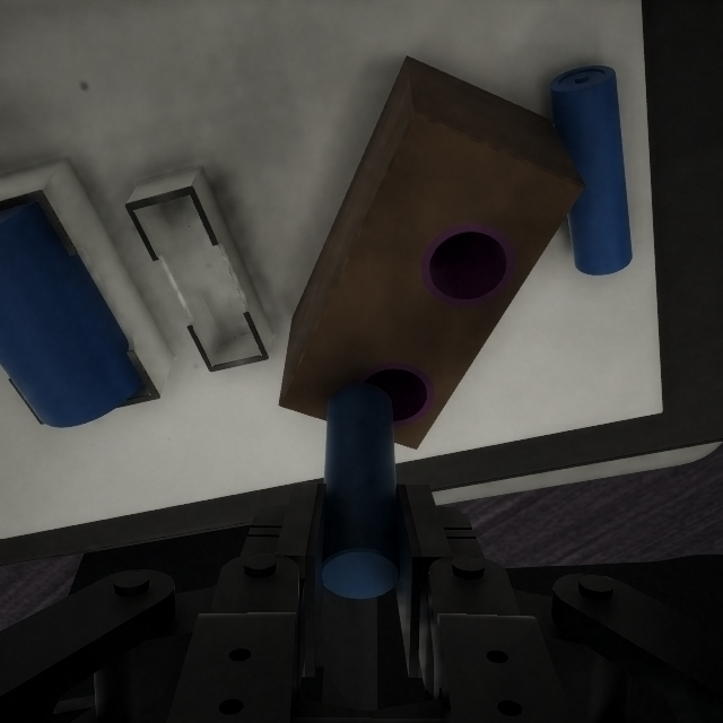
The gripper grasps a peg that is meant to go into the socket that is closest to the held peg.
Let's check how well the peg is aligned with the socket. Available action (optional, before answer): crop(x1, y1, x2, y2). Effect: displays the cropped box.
crop(210, 310, 550, 650)
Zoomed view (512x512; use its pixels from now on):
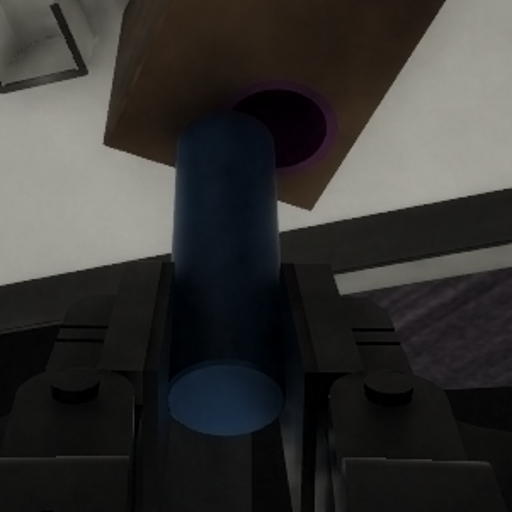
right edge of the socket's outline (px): (327, 129)
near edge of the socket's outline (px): (276, 89)
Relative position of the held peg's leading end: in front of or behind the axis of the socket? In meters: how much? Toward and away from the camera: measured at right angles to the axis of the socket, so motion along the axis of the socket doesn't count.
behind, 0.0017 m
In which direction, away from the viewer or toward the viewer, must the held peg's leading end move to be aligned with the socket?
toward
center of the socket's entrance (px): (275, 129)
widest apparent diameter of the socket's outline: 102 px
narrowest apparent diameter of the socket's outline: 79 px
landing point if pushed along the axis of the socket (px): (225, 137)
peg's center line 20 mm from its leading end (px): (226, 233)
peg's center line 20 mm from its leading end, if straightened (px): (223, 232)
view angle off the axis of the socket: 40°
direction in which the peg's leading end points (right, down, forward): [-0.01, -0.61, 0.79]
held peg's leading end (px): (225, 145)
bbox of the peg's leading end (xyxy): [177, 108, 274, 181]
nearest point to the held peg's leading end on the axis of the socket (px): (275, 137)
